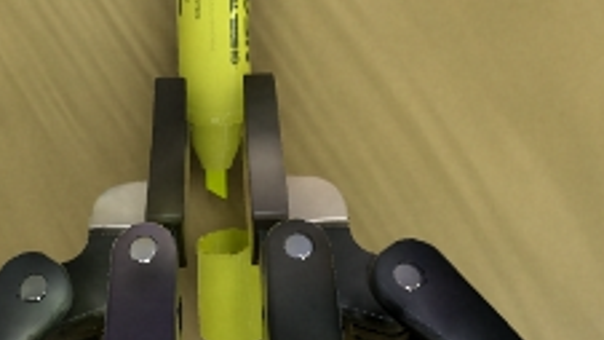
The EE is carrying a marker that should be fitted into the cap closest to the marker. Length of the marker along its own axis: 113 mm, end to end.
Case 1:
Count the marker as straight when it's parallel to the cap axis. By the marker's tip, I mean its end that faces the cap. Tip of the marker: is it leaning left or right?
Left.
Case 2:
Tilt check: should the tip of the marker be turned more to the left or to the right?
right
